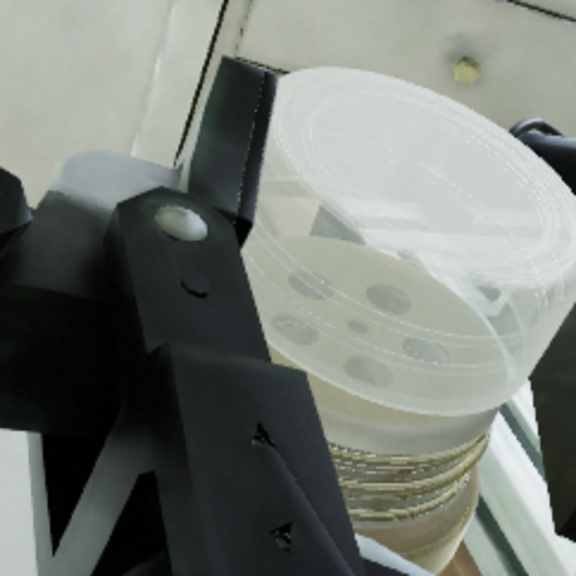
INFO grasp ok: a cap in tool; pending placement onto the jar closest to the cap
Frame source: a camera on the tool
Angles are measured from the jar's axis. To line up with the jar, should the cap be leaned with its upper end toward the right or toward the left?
Its upper end should be leaned toward the left.
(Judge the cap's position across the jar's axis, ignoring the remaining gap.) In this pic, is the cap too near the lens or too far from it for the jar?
Too far
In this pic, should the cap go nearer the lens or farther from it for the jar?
Nearer
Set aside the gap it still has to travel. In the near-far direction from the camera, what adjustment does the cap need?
Move it nearer the camera.
